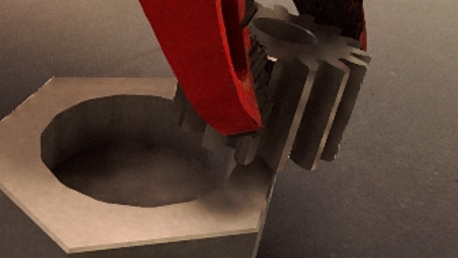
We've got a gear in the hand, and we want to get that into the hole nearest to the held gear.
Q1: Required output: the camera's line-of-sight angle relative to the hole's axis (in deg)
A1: 54.9°
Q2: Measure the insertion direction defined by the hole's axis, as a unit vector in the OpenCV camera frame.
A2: [-0.23, 0.87, 0.43]
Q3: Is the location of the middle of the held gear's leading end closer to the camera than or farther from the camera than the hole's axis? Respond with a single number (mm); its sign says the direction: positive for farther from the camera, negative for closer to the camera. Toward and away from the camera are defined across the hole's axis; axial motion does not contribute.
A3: 9.5
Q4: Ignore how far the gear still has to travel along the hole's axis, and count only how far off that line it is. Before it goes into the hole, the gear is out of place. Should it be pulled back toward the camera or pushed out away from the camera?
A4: Pulled back
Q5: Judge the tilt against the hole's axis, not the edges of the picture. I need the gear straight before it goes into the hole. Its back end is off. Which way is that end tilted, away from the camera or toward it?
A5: Away from the camera.
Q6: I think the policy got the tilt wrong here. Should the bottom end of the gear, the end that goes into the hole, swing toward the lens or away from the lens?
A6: away
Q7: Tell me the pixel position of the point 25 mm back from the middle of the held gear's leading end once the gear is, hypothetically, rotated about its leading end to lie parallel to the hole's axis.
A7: [277, 33]
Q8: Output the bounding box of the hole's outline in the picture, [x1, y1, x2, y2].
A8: [40, 94, 236, 207]
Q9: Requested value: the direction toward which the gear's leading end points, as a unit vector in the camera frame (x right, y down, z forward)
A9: [-0.29, 0.90, 0.33]
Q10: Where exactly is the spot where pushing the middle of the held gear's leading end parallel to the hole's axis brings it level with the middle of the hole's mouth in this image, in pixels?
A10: [253, 138]
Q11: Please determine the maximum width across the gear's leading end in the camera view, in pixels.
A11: 172 px
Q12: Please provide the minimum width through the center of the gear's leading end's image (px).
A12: 76 px
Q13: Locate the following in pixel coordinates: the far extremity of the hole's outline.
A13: [158, 96]
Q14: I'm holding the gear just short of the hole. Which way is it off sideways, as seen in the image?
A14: Right.
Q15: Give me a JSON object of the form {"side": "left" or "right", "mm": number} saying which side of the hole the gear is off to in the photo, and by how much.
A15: {"side": "right", "mm": 25.6}
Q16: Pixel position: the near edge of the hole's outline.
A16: [122, 205]
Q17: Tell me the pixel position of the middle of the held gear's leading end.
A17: [257, 124]
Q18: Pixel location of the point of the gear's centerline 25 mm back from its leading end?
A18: [285, 31]
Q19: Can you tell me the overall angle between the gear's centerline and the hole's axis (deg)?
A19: 6.8°
